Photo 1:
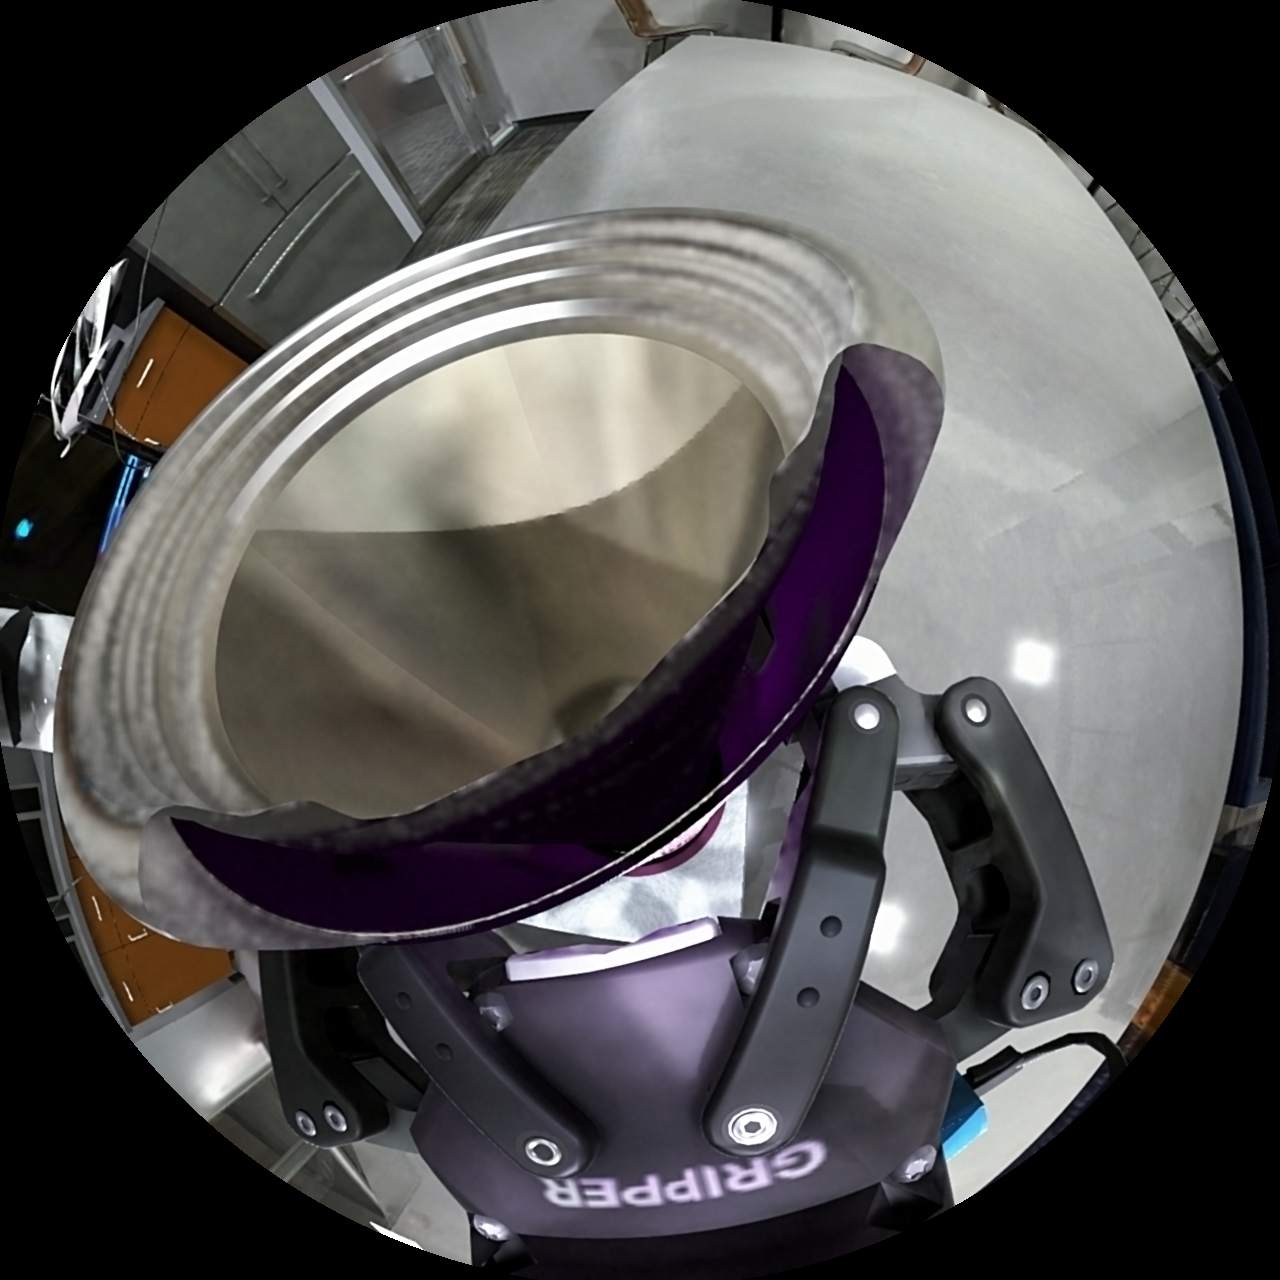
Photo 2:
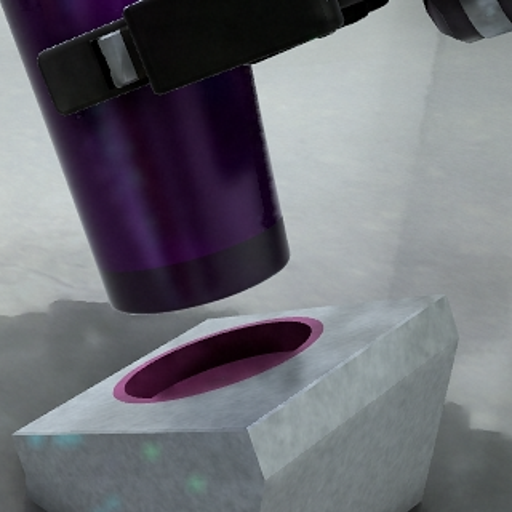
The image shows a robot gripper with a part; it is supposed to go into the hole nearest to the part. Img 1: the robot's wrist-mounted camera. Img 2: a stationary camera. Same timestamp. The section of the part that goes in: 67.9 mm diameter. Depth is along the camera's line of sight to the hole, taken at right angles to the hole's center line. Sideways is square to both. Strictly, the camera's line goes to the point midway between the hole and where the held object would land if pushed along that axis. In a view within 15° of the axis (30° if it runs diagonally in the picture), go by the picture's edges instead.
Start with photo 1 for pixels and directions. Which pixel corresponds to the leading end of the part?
(632, 772)

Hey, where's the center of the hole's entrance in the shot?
(635, 786)

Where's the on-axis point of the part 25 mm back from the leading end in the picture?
(621, 756)

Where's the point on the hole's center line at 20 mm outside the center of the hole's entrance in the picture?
(628, 773)

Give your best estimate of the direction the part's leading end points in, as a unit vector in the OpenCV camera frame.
[0.13, 0.48, 0.87]

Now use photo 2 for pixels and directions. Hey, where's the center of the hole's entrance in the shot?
(216, 358)

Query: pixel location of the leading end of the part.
(200, 282)

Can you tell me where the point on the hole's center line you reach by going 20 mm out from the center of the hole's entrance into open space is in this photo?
(199, 307)

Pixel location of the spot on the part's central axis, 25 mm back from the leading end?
(182, 216)

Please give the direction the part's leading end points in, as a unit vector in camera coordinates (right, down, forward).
[0.28, 0.93, 0.23]

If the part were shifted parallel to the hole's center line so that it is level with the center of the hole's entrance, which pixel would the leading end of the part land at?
(225, 355)

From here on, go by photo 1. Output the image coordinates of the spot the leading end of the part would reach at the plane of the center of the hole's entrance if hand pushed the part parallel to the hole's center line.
(641, 790)

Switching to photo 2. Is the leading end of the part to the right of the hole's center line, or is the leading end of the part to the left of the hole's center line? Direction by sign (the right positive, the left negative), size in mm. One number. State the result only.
3.2

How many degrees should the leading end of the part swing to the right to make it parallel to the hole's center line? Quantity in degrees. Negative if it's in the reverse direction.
3

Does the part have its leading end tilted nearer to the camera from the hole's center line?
no

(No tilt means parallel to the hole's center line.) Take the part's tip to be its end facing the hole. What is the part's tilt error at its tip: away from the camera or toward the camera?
The tip is off by 4° away from the camera.

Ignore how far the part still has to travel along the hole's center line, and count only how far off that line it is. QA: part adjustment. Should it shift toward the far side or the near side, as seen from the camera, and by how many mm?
Near side, 0.8 mm
